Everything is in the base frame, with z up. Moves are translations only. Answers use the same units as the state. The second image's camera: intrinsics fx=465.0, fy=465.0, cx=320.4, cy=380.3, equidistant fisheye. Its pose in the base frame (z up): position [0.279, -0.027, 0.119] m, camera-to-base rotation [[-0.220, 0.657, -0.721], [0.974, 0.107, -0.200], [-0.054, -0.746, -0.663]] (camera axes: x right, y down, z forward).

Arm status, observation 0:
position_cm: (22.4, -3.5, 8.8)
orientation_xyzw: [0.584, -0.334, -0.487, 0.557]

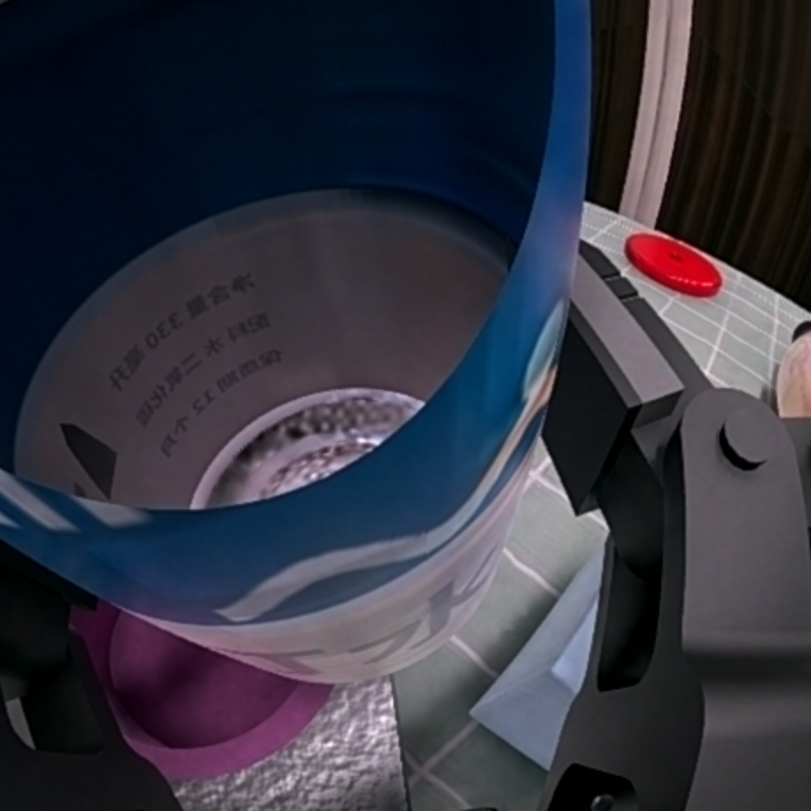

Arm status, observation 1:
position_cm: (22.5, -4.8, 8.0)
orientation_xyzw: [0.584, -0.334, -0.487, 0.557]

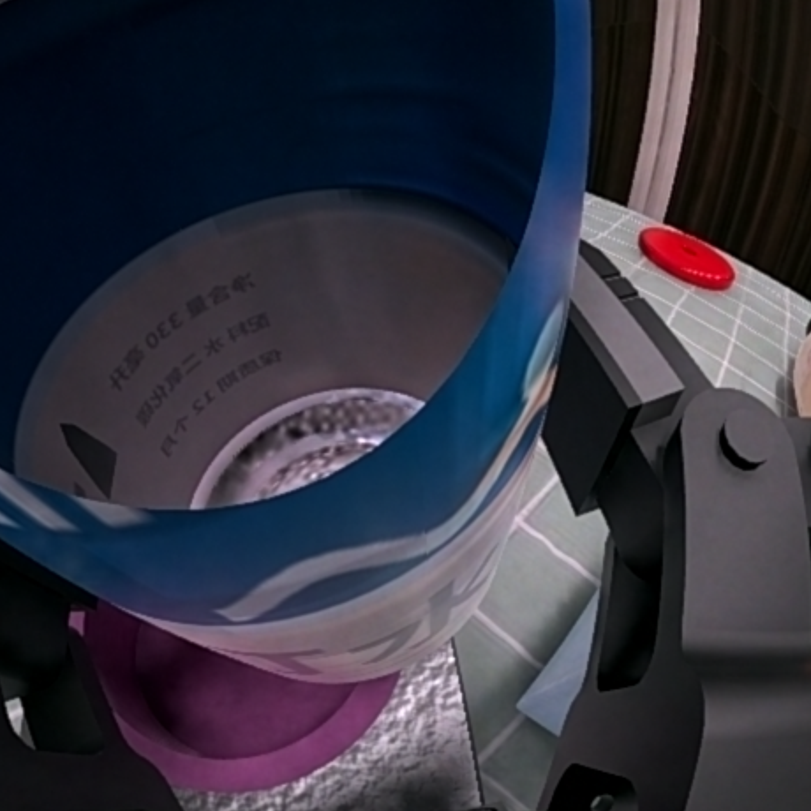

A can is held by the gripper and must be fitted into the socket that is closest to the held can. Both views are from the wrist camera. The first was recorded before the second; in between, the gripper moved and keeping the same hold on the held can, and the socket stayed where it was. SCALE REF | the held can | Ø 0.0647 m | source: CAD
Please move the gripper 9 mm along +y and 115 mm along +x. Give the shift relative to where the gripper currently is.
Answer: (11.5, 0.9, 0.0)
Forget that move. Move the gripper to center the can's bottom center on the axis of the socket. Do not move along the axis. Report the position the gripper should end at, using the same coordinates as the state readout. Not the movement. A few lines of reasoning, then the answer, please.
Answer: Now at (22.5, -4.8, 8.0)
Move by (2.0, -2.4, 0.0)
x: 22.5 + 2.0 = 24.5
y: -4.8 - 2.4 = -7.2
z: 8.0 + 0.0 = 8.0
Final answer: (24.5, -7.2, 8.0)
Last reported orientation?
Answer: [0.584, -0.334, -0.487, 0.557]
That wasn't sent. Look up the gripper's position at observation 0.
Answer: (22.4, -3.5, 8.8)
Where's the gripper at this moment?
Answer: (22.5, -4.8, 8.0)
